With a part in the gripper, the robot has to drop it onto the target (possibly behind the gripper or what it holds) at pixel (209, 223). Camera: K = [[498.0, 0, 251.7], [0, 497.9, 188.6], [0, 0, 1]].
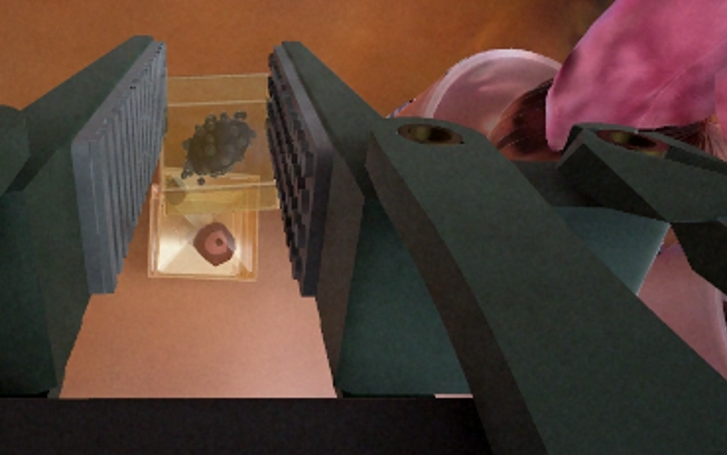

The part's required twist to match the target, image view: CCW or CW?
CW
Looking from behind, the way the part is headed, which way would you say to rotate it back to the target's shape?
Clockwise.
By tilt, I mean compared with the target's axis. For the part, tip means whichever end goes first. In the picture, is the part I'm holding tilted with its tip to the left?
No
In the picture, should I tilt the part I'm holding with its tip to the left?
Yes
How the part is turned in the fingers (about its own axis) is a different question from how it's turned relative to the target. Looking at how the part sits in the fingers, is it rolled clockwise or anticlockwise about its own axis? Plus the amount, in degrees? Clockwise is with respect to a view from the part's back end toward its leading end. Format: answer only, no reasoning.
anticlockwise, 5°
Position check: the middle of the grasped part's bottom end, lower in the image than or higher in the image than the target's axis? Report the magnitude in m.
higher, 0.016 m
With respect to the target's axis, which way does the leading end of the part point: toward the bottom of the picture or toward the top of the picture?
down
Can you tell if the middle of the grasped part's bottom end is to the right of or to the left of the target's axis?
left
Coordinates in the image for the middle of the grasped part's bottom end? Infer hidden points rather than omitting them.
x=218, y=155
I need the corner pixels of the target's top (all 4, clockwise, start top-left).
x=161, y=165, x=260, y=174, x=257, y=282, x=153, y=277
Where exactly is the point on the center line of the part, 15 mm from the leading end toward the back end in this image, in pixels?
x=217, y=130
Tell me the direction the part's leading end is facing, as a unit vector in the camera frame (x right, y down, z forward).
[-0.06, 0.34, 0.94]
